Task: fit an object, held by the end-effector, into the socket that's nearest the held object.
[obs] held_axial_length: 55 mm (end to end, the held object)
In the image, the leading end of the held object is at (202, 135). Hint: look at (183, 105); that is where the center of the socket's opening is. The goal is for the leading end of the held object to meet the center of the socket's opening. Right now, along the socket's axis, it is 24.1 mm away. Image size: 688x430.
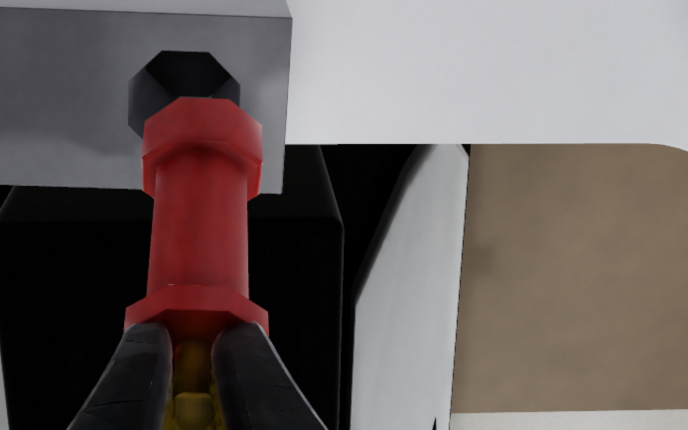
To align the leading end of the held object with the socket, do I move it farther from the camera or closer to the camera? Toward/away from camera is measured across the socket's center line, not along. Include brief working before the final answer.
Leading end at (202, 135), socket at (183, 105)
Gap along the axis ≈ 24.1 mm
Pushed straight in, it lands at (205, 92)
Its miss has a component of 14.6 px closer to the camera
Scale that way ≈ 4.95 px/mm
Offset = 14.6 / 4.95 = 2.9 mm
So: Farther
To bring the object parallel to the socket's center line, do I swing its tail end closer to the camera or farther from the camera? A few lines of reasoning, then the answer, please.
If it were straight, the object would be seen about 20° from end-on
It's seen about 46° from end-on
Its tail end leans 46 - 20 = 26° farther from the camera, so its leading end points closer to the camera
So: Closer
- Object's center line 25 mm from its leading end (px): (198, 258)
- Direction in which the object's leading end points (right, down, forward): [0.00, -0.70, 0.72]
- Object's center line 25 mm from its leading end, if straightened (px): (198, 196)
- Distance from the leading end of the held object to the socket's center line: 4.9 mm
